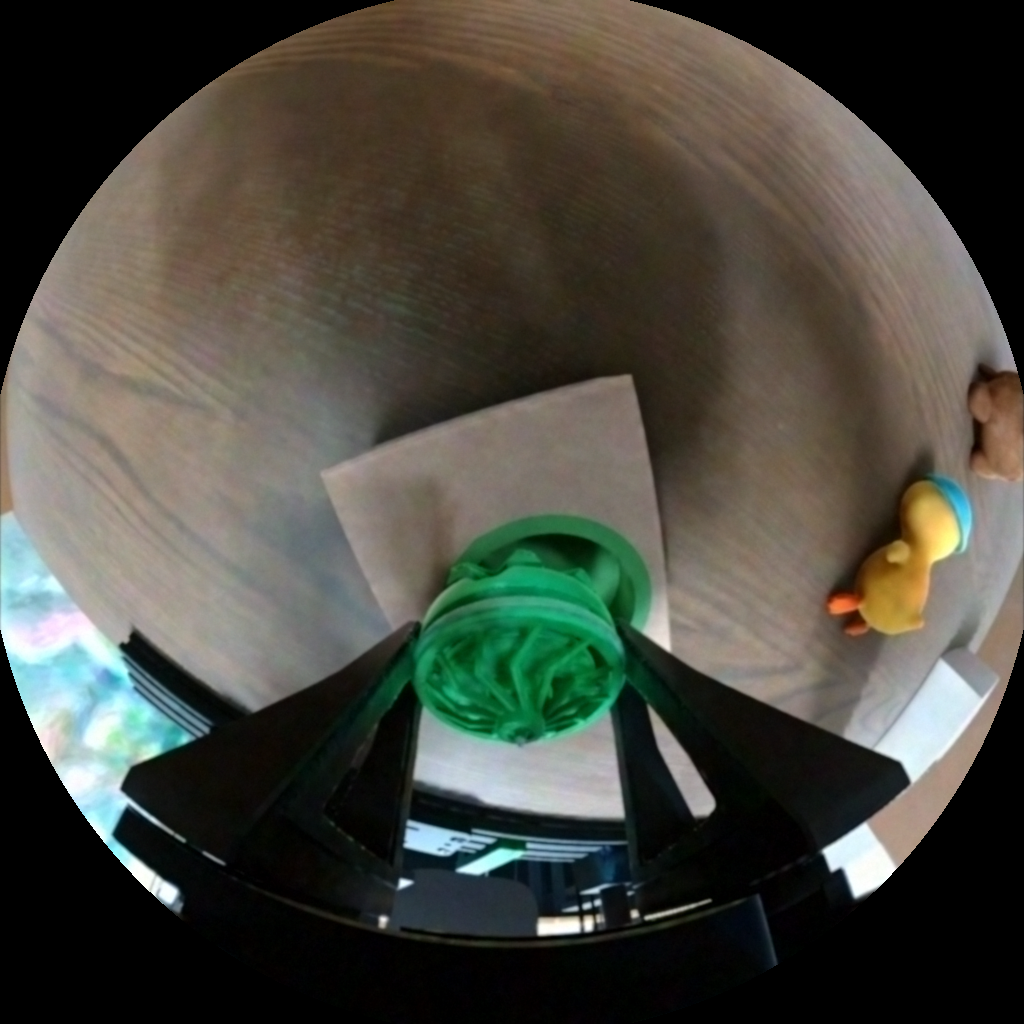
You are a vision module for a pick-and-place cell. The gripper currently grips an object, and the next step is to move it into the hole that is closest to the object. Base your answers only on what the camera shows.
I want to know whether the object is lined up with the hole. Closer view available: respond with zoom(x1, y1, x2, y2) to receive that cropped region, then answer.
zoom(300, 400, 670, 770)
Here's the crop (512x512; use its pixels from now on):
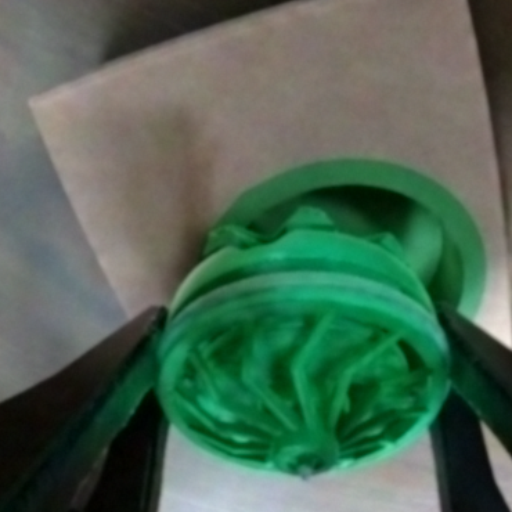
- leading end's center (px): [300, 311]
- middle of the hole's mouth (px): [343, 298]
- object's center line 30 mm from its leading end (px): [303, 434]
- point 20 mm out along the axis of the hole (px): [354, 363]
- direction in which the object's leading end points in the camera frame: [-0.01, -0.41, 0.91]
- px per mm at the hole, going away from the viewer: 3.8
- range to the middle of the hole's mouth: 10.6 cm
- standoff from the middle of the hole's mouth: 3.7 mm
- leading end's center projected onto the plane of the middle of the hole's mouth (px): [299, 301]
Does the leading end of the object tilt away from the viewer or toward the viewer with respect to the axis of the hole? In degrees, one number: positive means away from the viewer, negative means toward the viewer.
-4.9
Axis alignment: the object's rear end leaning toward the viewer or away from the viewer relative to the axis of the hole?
away
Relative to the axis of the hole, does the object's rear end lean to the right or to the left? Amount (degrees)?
left, 0.6°
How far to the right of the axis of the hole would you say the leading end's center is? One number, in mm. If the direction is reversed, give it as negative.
-9.1
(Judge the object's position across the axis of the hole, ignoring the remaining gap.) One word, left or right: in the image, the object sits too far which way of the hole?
left
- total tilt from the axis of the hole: 5.0°
